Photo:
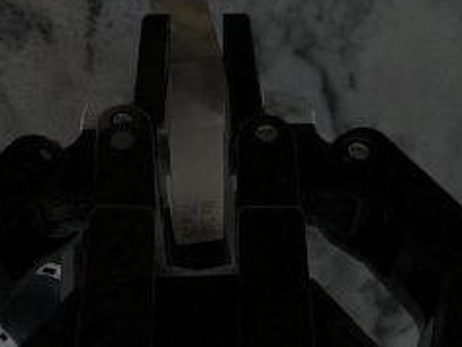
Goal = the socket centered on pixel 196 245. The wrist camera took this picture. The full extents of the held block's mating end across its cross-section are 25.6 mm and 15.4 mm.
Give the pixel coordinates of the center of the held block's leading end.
[194, 211]
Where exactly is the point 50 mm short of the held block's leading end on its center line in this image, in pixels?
[183, 102]
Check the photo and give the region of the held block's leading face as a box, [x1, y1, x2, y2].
[166, 178, 224, 247]
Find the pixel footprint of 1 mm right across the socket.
3.2
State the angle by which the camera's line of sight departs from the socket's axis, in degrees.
32 degrees
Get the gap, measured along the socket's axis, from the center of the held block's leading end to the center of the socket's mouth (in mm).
3.5 mm
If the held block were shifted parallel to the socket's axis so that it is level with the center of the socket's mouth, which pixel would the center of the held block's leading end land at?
[194, 217]
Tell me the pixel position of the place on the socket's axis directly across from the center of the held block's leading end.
[195, 239]
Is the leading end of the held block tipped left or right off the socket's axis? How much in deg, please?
0 degrees
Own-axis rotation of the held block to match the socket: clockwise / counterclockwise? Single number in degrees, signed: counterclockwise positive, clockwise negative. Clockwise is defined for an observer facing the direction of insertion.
-2
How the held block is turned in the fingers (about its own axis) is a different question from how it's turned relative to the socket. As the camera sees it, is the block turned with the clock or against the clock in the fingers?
against
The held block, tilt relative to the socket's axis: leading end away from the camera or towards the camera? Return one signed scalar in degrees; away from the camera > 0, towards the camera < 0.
-1
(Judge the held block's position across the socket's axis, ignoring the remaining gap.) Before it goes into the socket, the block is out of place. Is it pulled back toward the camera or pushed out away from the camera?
Pushed out
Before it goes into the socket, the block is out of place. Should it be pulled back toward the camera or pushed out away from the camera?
Pulled back
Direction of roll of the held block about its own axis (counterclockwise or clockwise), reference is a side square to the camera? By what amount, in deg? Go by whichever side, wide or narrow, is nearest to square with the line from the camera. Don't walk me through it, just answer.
Counterclockwise, 4 degrees
